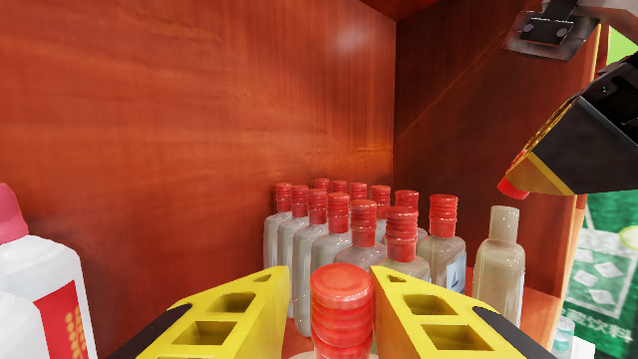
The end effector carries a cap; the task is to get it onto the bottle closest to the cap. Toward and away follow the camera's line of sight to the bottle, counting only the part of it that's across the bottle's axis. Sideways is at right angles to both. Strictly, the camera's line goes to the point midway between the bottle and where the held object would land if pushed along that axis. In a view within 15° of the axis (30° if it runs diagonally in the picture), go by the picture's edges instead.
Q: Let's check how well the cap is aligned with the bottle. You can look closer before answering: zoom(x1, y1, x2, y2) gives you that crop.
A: zoom(470, 140, 570, 240)
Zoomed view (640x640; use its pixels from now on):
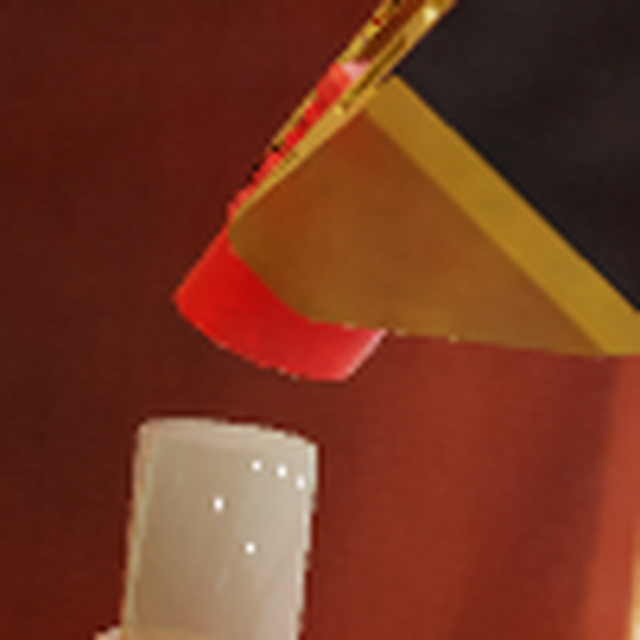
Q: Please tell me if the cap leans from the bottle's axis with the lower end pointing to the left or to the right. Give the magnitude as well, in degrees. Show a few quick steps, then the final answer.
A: Lower end at (259, 334)
10 mm back along its center line: (306, 274)
If it were straight, that would be at (266, 262)
The difference has a component of 40.0 px to the right
At about 9.91 px/mm, that's 40.0 / 9.91 = 4.0 mm
Its top leans asin(4.0 / 10) = 24° that way, so its lower end points to the left
Answer: Left, 24 degrees
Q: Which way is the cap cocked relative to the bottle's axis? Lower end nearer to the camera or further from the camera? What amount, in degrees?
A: Further, 14 degrees
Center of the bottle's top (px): (225, 437)
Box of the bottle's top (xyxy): [138, 420, 318, 456]
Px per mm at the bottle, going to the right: 9.8
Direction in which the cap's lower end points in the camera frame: [-0.14, 0.82, 0.55]
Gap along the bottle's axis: 12.8 mm
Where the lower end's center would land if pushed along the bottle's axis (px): (250, 424)
